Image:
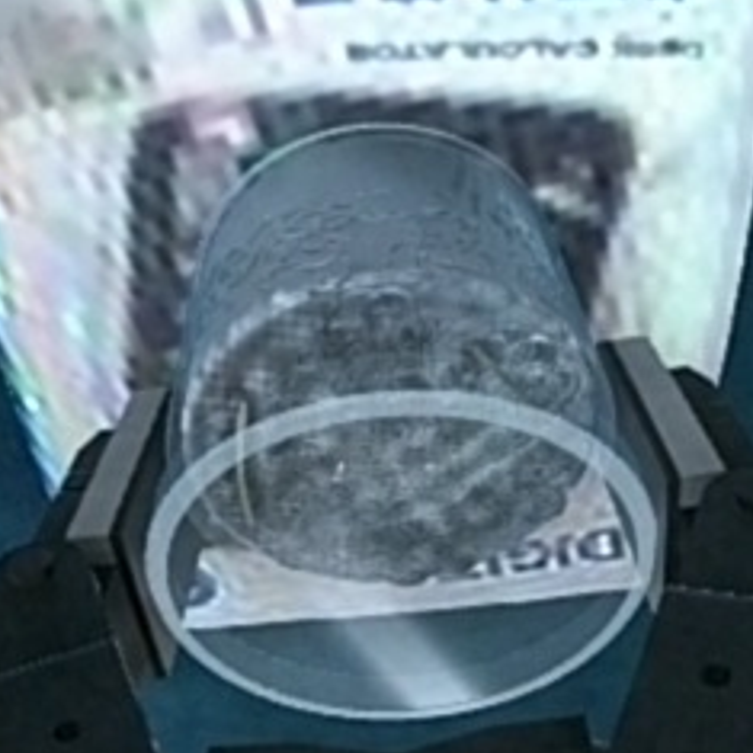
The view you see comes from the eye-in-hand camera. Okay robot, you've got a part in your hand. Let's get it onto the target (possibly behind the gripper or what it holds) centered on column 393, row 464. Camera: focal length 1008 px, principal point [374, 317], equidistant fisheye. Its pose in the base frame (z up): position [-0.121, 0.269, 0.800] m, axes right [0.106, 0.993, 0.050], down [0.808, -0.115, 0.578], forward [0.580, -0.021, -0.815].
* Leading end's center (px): [401, 544]
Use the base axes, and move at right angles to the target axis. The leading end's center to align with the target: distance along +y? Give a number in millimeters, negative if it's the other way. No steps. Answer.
0.1
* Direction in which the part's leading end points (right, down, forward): [-0.03, -0.59, 0.80]
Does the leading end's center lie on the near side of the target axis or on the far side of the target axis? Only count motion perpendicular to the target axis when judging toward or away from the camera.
Far side
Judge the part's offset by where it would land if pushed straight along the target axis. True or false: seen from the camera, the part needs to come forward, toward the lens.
True
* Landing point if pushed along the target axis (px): [394, 478]
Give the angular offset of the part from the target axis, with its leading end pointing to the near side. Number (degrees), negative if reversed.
1
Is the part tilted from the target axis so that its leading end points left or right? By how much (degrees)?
1° right
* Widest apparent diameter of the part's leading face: 492 px
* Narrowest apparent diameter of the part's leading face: 326 px
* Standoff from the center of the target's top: 11.4 mm
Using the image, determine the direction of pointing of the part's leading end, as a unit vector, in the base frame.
[-0.02, 0.02, -1.00]
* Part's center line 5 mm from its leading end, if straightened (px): [403, 575]
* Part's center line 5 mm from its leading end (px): [402, 576]
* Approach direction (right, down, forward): [-0.05, -0.58, 0.81]
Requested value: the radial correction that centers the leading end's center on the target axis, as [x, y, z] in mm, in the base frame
[-2.4, 0.1, 0.0]
